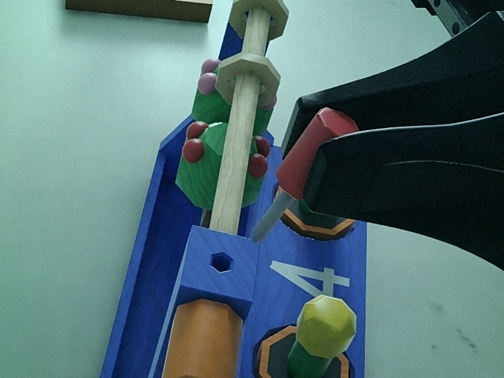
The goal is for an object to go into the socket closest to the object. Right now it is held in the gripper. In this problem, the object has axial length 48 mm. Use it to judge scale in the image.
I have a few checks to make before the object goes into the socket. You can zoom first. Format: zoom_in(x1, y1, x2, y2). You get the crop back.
zoom_in(170, 160, 330, 320)
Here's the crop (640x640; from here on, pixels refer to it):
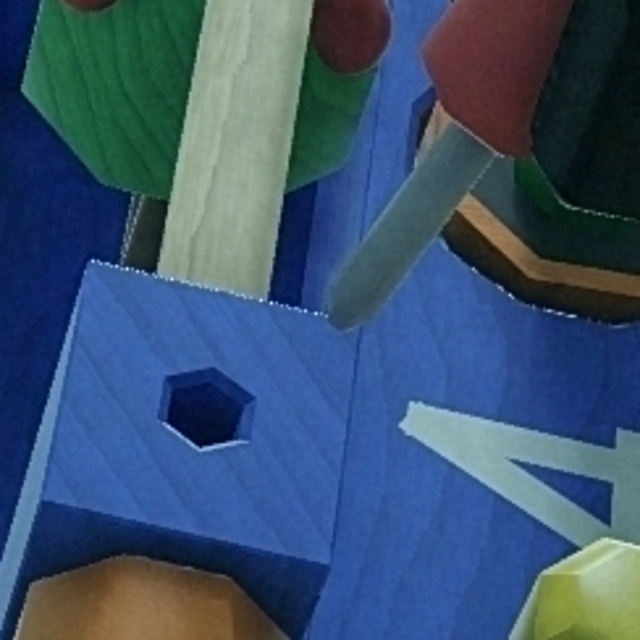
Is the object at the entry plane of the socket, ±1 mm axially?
no
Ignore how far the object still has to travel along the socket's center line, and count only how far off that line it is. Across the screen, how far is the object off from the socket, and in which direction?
6.9 mm to the right
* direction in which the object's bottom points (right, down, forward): [-0.47, 0.67, 0.58]
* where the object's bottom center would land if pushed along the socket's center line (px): [297, 428]
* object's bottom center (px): [337, 321]
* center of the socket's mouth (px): [206, 408]
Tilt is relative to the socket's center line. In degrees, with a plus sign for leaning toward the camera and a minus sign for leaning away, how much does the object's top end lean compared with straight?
-9°
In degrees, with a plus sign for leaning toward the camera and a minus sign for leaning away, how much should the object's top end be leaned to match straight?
+9°
